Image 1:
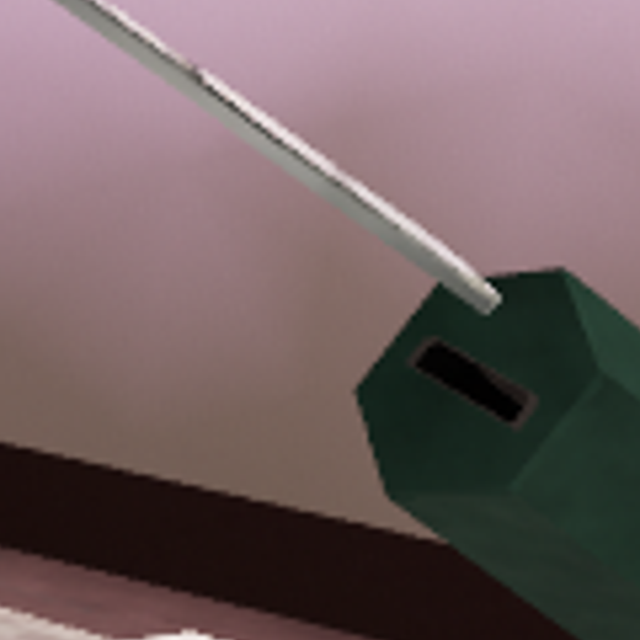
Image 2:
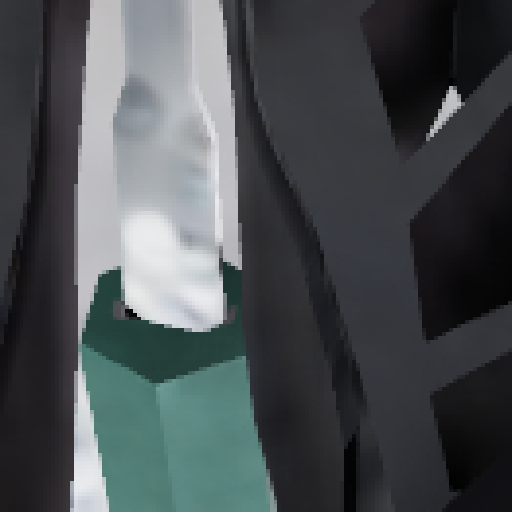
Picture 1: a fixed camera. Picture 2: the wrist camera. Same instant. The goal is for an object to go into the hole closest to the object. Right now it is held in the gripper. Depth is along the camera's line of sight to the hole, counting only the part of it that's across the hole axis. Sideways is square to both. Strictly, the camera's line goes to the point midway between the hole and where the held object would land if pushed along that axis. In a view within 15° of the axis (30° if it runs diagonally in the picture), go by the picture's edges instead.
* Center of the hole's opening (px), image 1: [472, 380]
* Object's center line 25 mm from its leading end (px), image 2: [159, 66]
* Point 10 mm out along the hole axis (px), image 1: [361, 294]
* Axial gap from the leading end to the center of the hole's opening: 3.1 mm
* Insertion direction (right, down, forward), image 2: [0.03, 0.68, 0.73]
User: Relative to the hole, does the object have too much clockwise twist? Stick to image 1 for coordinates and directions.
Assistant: Yes.
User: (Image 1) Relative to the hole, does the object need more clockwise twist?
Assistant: No.
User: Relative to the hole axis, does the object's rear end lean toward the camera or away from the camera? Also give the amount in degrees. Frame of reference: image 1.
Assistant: Away, 3°
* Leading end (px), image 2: [174, 323]
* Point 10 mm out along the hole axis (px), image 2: [161, 220]
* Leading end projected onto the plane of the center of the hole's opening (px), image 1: [507, 313]
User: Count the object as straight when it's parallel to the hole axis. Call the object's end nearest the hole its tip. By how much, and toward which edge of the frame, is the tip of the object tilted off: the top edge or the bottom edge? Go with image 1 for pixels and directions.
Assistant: 2° toward the top edge
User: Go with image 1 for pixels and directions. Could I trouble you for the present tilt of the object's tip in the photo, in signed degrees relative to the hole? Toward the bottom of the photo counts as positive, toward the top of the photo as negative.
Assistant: -2°
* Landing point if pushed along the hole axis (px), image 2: [178, 351]
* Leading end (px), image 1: [473, 286]
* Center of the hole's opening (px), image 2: [174, 312]
